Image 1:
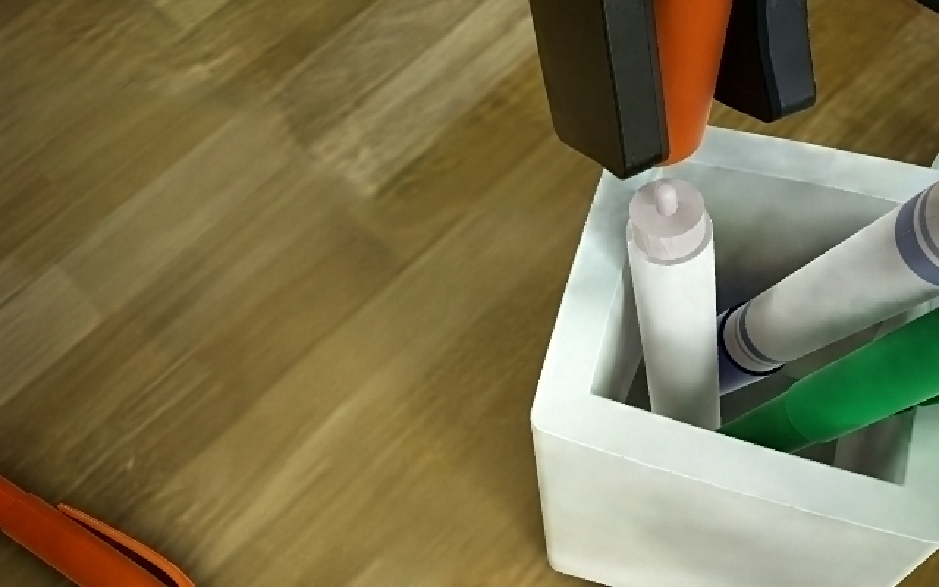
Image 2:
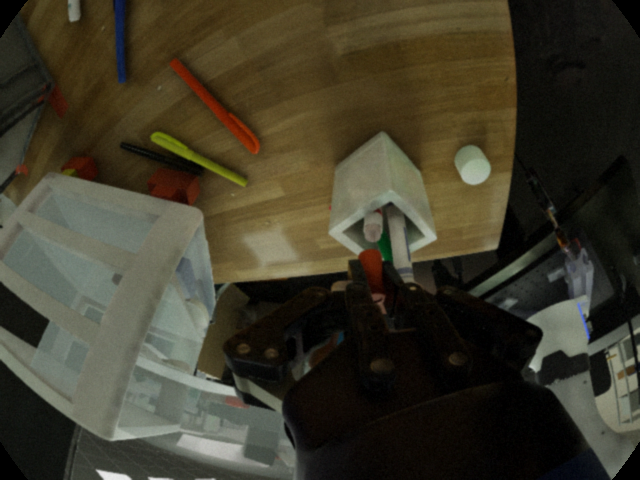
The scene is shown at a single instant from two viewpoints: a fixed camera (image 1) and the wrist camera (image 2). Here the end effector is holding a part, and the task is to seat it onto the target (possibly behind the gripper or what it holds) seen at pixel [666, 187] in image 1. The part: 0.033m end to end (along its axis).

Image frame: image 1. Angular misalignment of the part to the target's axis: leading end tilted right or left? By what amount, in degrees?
3.5 deg left
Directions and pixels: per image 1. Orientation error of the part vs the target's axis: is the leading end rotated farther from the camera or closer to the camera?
Closer
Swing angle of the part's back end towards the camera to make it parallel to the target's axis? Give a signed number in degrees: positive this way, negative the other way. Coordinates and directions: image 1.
+5.2
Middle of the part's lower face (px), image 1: (649, 125)
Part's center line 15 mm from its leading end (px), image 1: (662, 50)
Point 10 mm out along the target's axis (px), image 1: (670, 151)
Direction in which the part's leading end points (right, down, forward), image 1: [0.03, 0.53, 0.85]
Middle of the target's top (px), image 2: (372, 241)
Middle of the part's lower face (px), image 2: (369, 256)
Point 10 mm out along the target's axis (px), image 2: (372, 252)
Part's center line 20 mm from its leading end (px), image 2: (373, 281)
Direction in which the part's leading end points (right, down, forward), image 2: [0.02, -0.73, 0.68]
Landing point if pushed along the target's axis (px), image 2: (369, 238)
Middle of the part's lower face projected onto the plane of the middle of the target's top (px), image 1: (645, 184)
